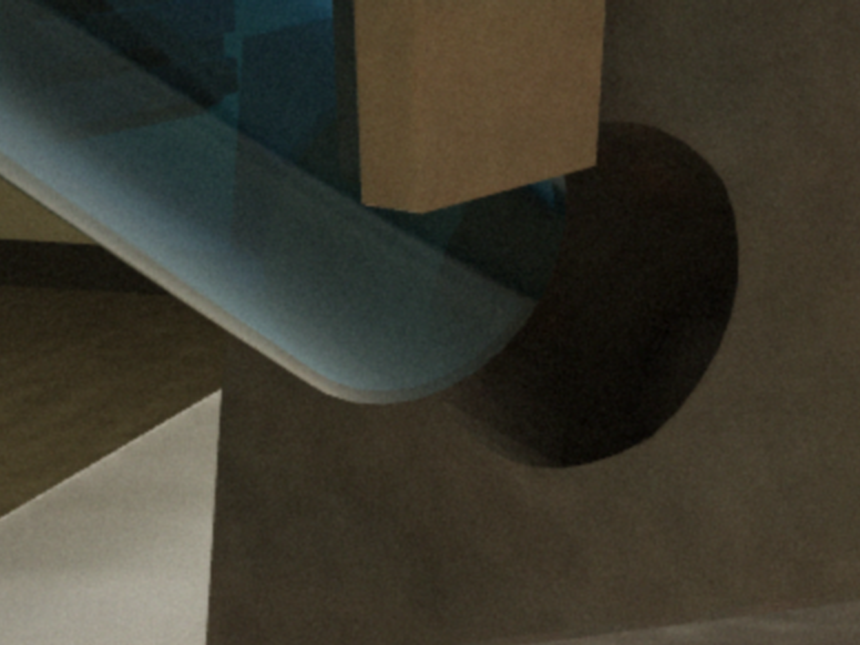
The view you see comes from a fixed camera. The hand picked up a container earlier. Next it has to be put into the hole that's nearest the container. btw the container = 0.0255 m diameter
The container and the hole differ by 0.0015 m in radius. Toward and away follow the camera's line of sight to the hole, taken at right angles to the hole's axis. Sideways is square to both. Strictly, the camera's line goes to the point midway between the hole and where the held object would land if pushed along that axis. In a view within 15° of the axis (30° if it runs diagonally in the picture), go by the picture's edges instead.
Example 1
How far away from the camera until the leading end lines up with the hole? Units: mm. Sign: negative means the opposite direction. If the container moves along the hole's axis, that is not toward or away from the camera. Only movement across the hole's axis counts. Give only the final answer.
2.5
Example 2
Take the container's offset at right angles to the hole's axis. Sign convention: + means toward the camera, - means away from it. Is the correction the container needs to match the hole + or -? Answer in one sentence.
The correction is -.
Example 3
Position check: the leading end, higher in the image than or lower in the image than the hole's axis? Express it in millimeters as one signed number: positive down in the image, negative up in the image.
3.1
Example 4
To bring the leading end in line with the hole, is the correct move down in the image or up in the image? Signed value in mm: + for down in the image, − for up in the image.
-3.1
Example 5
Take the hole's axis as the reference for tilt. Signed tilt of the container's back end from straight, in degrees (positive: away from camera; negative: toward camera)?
-3.8°
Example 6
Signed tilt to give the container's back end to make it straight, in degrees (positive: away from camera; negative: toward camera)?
+3.8°
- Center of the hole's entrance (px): (580, 293)
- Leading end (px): (406, 233)
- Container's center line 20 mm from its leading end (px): (245, 114)
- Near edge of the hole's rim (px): (707, 372)
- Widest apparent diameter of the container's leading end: 357 px
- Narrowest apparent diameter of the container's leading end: 288 px
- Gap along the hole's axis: 22.6 mm
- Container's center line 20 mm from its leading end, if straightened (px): (222, 120)
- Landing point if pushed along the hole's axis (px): (580, 340)
